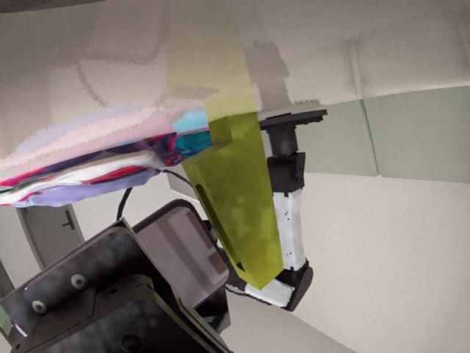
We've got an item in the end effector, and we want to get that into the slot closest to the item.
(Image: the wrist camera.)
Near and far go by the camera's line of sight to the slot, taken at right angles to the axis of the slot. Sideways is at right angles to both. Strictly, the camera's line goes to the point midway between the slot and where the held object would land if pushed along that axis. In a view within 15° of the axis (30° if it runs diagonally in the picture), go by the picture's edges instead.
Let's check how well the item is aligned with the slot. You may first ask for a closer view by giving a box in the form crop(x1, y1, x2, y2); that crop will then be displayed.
crop(110, 120, 280, 290)
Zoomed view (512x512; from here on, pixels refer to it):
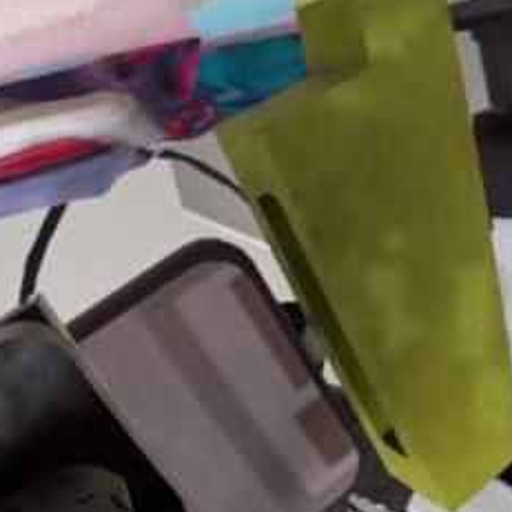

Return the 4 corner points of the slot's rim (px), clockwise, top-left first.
(252, 190), (276, 195), (410, 461), (381, 442)

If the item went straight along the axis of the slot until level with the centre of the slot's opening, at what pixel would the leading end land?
(334, 335)

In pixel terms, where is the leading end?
(306, 355)

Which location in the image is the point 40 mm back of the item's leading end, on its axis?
(171, 454)

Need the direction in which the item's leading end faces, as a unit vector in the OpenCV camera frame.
[0.75, -0.51, 0.42]

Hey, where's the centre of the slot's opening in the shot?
(335, 337)

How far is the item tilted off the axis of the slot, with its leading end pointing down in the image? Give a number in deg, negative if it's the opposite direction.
-2

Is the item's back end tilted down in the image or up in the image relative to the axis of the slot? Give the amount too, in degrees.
down, 2 degrees

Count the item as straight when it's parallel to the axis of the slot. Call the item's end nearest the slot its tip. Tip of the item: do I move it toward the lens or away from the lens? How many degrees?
Away from the lens, 2°

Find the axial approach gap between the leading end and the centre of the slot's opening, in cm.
0.87 cm
